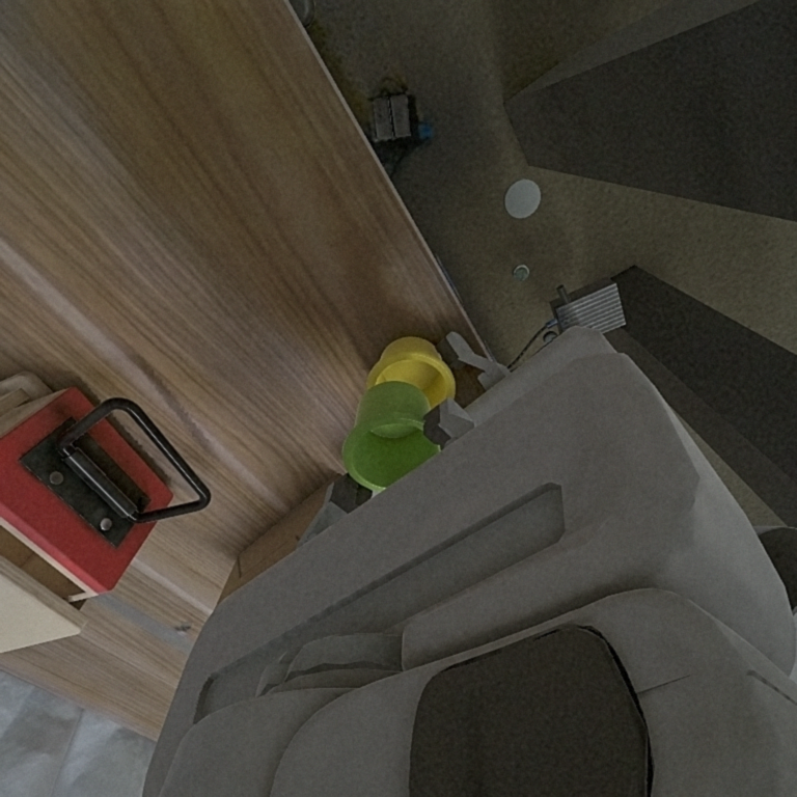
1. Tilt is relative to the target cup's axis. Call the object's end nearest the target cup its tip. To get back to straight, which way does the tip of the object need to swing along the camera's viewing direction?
Away from the camera
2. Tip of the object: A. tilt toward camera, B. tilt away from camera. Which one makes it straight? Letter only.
B
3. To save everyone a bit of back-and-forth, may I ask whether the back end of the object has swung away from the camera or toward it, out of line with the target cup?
Away
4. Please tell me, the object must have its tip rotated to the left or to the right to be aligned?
To the right.
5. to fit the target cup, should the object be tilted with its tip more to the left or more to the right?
right
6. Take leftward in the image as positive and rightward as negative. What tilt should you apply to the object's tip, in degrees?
-3°
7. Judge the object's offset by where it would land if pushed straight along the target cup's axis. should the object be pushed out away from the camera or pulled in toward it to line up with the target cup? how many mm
pushed out away from the camera, 5 mm
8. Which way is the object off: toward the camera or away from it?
Toward the camera, 5 mm.
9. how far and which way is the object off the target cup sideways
9 mm left
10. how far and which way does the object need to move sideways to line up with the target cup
9 mm right
